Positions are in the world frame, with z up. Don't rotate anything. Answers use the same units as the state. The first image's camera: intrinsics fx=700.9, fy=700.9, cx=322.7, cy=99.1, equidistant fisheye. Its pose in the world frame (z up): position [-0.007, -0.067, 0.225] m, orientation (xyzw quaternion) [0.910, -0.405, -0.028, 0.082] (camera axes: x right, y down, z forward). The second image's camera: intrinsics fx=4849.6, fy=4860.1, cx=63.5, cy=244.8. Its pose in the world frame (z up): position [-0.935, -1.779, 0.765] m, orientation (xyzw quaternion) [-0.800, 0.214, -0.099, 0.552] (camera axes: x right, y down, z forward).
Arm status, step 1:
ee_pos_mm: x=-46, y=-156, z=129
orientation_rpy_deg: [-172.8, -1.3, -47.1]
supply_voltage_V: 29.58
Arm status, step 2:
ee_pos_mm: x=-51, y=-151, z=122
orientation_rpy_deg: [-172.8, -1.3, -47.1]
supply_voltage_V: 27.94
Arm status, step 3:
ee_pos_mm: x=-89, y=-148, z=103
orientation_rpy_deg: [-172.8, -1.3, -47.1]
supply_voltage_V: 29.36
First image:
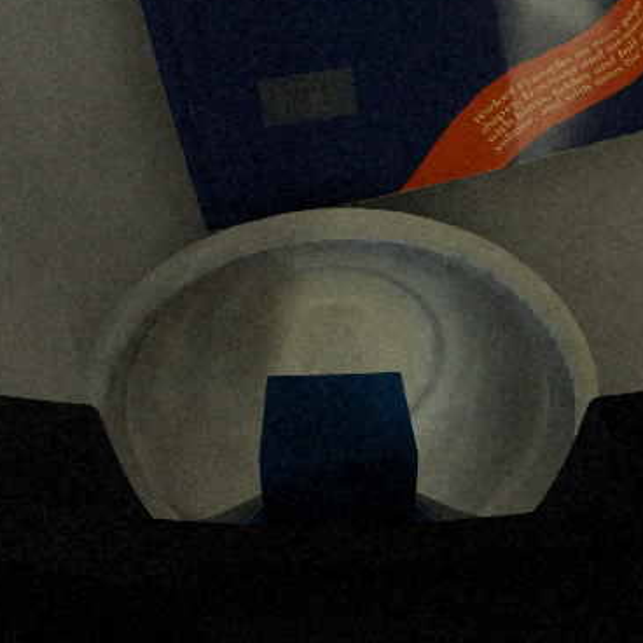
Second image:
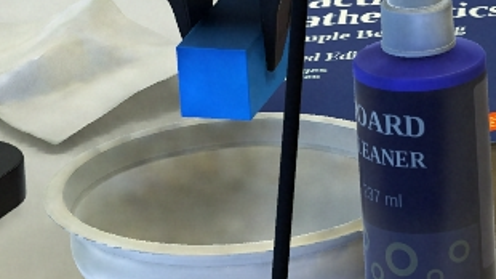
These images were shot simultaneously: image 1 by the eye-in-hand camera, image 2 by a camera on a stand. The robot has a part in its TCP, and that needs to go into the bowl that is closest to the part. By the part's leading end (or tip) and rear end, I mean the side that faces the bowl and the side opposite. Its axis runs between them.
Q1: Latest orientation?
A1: [-172.8, -1.3, -47.1]

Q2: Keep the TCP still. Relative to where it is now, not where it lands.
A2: x=0, y=0, z=0
